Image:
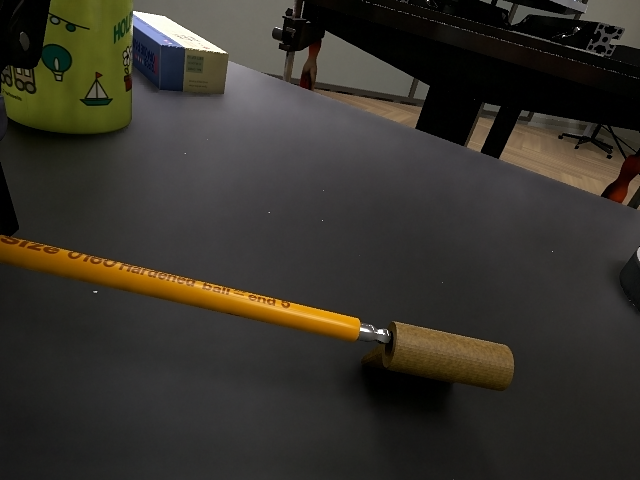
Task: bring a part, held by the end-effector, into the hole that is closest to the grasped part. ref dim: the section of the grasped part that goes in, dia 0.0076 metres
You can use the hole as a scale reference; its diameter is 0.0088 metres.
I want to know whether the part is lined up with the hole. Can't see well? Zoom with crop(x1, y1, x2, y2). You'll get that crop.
crop(320, 290, 420, 390)
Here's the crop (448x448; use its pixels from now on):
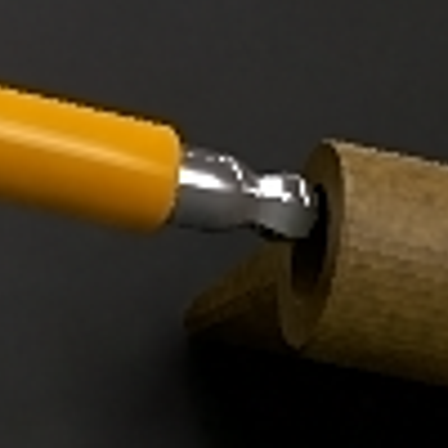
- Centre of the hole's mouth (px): x=309, y=243
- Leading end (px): x=309, y=214
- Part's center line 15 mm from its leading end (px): x=113, y=169
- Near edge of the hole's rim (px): x=326, y=247
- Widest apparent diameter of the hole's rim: 121 px
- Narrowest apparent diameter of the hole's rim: 33 px
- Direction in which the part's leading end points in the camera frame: [0.95, 0.25, 0.17]
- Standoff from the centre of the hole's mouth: 1 mm
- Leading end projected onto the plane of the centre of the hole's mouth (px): x=322, y=217
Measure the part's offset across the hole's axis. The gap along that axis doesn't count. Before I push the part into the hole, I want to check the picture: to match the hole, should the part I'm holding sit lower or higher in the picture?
lower
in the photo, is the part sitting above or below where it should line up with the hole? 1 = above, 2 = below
1
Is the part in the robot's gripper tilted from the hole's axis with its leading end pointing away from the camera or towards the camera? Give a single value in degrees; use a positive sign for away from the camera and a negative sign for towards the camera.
5
